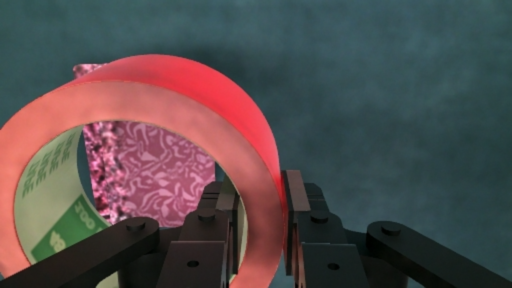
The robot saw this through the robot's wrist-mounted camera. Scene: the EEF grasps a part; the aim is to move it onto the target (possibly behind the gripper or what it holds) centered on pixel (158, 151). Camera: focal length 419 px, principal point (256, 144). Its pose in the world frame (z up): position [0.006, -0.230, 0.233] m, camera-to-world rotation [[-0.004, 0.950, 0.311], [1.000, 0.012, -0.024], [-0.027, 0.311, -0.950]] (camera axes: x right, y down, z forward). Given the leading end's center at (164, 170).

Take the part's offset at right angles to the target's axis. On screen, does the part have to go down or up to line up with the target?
Down
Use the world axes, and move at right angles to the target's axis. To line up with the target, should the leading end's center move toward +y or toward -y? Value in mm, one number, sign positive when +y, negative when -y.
-10.3
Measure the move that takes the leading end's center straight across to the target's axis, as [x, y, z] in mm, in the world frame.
[2.0, -10.3, 0.0]
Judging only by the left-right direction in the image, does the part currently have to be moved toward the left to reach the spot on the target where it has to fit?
Yes
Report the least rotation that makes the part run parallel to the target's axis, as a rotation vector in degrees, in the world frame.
[1, -2, 0]
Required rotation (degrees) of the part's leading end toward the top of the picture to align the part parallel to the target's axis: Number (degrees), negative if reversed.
-2
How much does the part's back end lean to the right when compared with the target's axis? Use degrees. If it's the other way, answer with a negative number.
1
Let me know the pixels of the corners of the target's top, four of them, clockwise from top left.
(91, 64), (212, 65), (217, 228), (110, 226)
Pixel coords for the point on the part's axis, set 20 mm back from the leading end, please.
(152, 191)
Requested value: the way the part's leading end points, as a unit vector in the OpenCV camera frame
[0.02, -0.35, 0.94]
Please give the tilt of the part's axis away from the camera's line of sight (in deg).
27
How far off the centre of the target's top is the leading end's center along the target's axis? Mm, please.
30.3 mm
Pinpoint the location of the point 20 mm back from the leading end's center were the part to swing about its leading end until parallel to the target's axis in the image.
(152, 189)
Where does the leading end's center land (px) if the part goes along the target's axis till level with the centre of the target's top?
(178, 148)
